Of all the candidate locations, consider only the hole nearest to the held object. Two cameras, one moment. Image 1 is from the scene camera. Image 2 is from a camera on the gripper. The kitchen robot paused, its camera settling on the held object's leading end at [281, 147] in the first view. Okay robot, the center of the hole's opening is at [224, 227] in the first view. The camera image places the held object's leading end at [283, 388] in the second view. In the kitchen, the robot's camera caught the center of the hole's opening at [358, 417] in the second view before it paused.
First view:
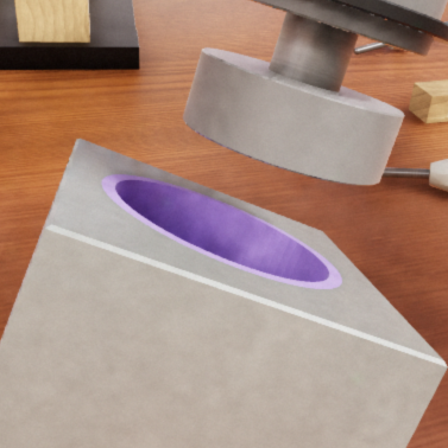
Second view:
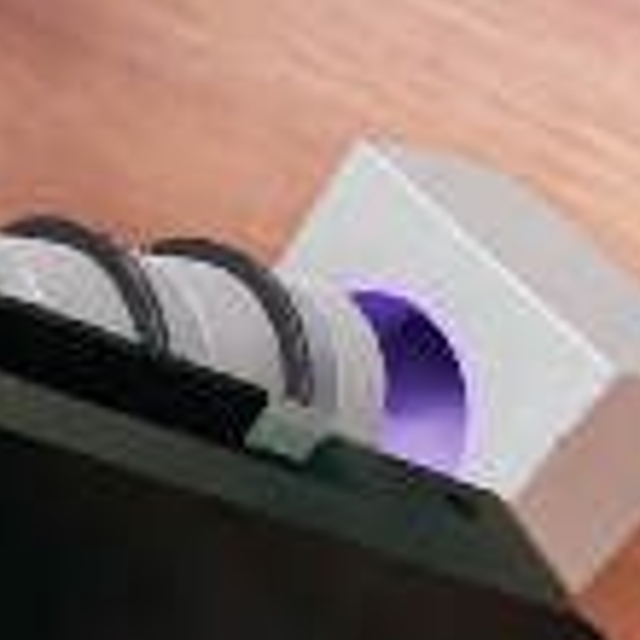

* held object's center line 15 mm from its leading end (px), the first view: [308, 66]
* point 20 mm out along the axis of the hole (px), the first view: [267, 128]
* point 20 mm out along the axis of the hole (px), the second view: [278, 413]
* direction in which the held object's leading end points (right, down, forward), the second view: [0.71, 0.01, 0.70]
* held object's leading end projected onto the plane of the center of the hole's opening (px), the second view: [355, 393]
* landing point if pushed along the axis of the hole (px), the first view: [242, 237]
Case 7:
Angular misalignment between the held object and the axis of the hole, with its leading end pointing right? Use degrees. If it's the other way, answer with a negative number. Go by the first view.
+5.4
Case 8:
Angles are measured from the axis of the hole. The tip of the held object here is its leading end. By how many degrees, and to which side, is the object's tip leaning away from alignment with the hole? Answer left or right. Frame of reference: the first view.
5.4 degrees, right
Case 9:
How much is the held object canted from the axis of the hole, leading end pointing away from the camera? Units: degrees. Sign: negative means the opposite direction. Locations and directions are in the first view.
+5.3
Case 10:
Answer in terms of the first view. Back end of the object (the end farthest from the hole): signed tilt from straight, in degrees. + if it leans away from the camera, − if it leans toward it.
-5.3°
